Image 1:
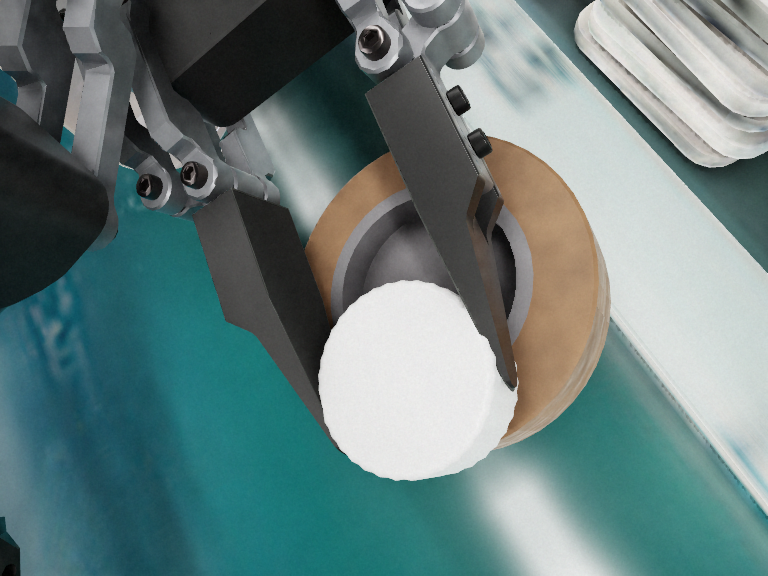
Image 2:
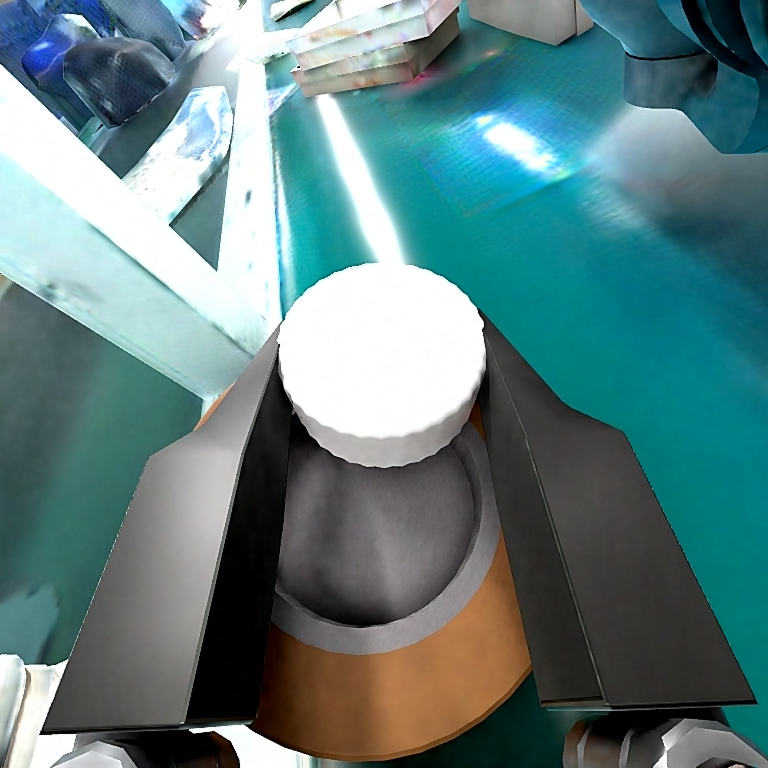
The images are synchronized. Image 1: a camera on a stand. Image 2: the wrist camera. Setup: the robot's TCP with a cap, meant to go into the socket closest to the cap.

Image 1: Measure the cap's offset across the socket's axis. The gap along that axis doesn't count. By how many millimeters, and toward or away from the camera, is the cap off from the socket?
11.2 mm toward the camera.

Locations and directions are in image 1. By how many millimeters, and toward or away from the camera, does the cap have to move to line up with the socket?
11.2 mm away from the camera.

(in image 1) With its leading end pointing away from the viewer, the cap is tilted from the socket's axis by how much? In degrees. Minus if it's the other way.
0
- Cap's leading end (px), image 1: [430, 381]
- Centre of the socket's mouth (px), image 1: [421, 284]
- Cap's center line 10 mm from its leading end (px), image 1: [408, 377]
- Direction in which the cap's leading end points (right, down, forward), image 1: [0.49, 0.23, 0.84]
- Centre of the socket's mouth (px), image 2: [363, 490]
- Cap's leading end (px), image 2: [384, 380]
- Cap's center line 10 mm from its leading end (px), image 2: [382, 353]
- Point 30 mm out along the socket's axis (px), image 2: [342, 422]
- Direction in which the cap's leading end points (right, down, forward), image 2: [0.04, 0.49, 0.87]
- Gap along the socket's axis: 2.4 mm
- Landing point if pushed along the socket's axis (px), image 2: [384, 386]
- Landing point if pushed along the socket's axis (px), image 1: [435, 382]

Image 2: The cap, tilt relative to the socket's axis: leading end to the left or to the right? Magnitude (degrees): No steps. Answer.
0°
